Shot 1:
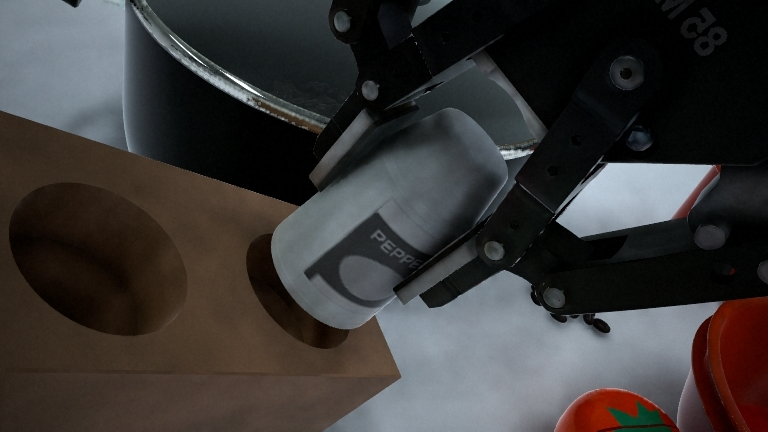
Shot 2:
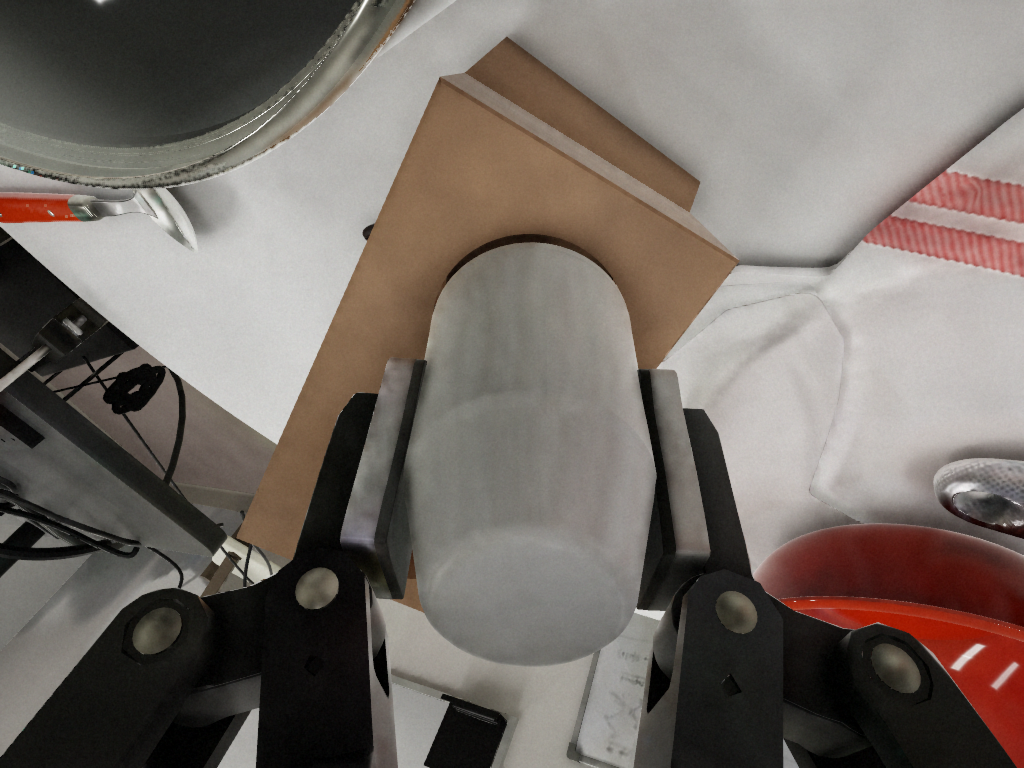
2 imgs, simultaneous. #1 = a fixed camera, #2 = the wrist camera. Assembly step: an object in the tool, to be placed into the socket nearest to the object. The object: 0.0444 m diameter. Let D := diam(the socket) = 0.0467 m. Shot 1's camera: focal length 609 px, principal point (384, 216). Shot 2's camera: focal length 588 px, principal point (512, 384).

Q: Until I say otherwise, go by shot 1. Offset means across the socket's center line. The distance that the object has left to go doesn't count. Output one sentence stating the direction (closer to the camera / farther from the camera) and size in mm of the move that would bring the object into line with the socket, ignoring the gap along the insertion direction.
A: Move it 2.6 mm closer to the camera.
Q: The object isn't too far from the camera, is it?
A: Yes, it is.
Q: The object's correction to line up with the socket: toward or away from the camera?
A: Toward
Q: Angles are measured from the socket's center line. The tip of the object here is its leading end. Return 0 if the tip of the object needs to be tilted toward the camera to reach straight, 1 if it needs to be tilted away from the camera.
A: 0
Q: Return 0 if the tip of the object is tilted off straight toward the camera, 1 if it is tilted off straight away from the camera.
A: 1
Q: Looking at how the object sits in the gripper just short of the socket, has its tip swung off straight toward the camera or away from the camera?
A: Its tip has swung 4.9° away from the camera.
